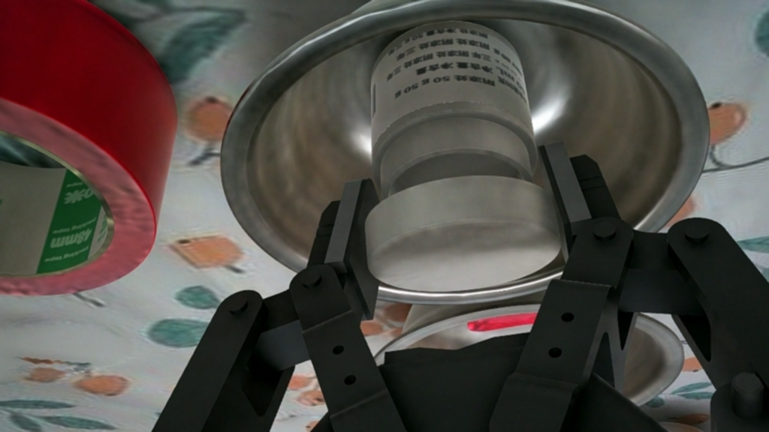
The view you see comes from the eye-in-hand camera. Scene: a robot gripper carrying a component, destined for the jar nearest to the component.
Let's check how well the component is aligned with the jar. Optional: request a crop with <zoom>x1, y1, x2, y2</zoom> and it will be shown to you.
<zoom>350, 50, 610, 310</zoom>
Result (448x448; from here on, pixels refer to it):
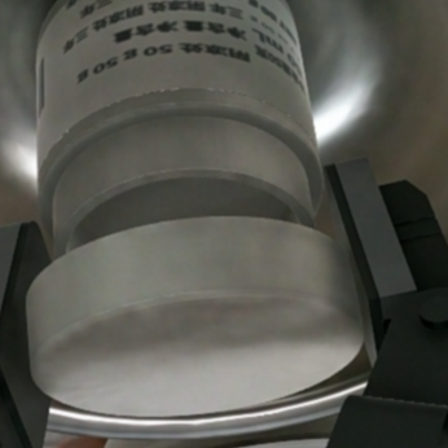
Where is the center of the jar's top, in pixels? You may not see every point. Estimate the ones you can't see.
(184, 256)
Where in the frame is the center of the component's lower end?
(187, 291)
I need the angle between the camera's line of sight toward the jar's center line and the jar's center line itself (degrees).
53
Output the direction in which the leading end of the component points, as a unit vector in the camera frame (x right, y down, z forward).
[-0.07, -0.91, 0.41]
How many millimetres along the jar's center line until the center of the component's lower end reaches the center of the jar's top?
9 mm
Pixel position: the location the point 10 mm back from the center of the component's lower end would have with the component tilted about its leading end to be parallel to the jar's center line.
(192, 344)
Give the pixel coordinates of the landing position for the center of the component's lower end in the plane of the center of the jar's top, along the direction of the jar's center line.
(183, 244)
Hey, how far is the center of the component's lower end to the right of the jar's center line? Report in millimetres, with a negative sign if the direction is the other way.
0
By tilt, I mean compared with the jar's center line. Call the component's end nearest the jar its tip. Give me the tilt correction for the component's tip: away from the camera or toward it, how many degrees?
Away from the camera, 12°
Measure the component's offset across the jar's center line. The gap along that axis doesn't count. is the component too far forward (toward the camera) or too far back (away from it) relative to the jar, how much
too far forward, 3 mm
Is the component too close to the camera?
Yes.
